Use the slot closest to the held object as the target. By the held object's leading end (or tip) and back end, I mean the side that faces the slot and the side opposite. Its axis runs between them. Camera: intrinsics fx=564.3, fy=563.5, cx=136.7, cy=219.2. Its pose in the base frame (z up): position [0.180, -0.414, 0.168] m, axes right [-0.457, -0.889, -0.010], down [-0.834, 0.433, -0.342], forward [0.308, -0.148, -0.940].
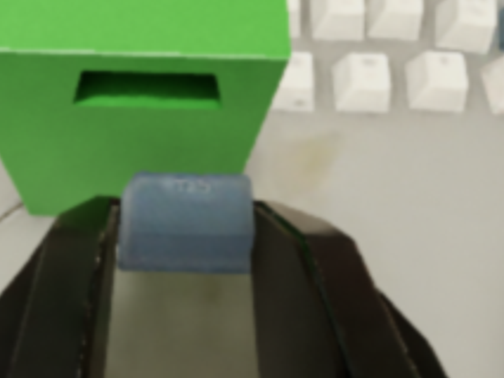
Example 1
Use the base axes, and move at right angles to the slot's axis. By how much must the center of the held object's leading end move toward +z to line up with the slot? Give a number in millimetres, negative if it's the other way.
9.2
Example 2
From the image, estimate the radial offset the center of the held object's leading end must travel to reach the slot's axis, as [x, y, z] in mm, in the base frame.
[4.3, 7.7, 9.2]
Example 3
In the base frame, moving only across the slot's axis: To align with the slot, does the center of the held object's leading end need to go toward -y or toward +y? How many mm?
+y, 7.7 mm
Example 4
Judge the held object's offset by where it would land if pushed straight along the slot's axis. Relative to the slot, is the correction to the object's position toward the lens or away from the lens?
Toward the lens
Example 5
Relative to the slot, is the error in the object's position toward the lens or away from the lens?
Away from the lens
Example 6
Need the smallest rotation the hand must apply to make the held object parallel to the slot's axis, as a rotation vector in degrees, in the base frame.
[-6, -10, -1]
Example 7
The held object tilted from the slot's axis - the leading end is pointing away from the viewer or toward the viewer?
away
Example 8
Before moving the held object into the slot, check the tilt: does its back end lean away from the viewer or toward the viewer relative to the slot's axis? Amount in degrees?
toward, 12 degrees
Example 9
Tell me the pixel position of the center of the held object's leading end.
[189, 181]
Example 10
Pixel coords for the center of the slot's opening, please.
[148, 90]
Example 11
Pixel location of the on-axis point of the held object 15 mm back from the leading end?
[191, 247]
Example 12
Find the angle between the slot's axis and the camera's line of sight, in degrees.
57 degrees
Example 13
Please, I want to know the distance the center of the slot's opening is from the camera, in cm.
11.2 cm
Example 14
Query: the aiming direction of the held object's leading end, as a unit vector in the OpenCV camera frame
[0.03, -0.85, 0.53]
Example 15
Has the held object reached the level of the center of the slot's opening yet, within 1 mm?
no
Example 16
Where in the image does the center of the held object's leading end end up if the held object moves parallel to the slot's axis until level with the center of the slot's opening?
[190, 116]
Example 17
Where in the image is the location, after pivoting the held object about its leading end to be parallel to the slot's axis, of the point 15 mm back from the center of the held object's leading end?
[189, 253]
